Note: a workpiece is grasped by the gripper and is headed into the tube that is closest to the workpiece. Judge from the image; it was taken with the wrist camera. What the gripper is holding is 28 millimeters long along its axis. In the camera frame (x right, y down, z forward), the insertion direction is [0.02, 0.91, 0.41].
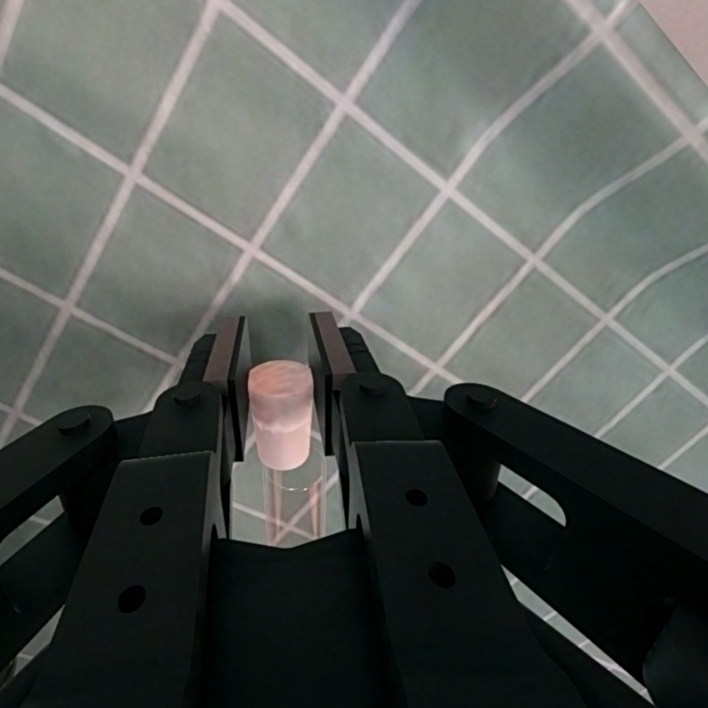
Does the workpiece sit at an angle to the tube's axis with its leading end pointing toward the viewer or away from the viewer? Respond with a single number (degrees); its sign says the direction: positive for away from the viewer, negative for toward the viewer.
0
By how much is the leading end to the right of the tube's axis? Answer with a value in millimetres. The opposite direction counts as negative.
-3.2
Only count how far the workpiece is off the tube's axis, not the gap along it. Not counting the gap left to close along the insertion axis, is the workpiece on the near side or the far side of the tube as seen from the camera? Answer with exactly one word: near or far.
far
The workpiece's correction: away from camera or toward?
Toward the camera.
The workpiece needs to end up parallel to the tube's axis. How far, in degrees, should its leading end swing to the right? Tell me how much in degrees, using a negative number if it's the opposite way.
0
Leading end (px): (283, 452)
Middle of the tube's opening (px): (294, 465)
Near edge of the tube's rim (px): (295, 488)
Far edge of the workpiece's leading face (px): (283, 435)
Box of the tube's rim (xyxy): [264, 445, 323, 487]
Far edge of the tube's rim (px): (293, 444)
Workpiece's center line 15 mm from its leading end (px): (282, 413)
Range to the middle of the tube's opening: 13.0 cm
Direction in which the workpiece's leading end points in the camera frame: [0.02, 0.91, 0.41]
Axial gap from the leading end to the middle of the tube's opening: 2.3 mm
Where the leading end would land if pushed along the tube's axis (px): (283, 458)
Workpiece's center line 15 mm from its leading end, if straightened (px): (282, 413)
